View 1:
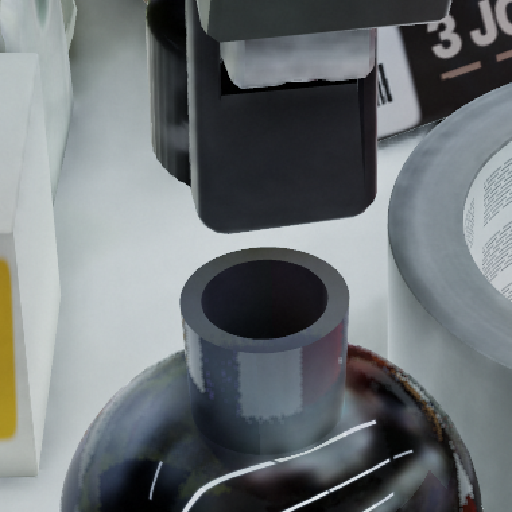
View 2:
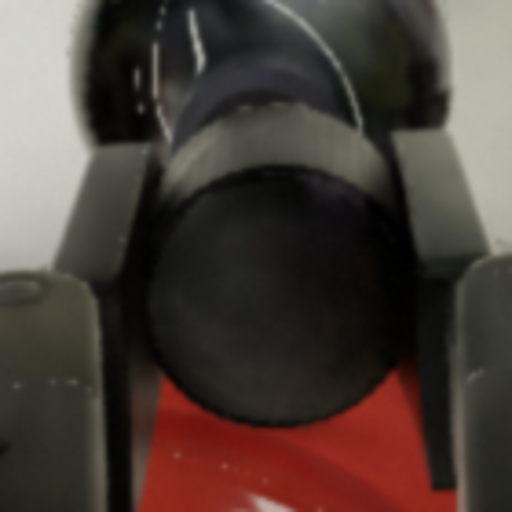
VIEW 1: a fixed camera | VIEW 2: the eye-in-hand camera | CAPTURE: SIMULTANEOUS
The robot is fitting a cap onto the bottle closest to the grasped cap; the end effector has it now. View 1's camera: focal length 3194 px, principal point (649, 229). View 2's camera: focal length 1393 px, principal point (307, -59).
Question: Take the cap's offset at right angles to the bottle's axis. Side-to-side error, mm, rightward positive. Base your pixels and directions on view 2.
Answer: 2 mm
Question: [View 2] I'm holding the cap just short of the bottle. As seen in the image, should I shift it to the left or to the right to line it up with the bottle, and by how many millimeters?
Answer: To the left, 2 mm
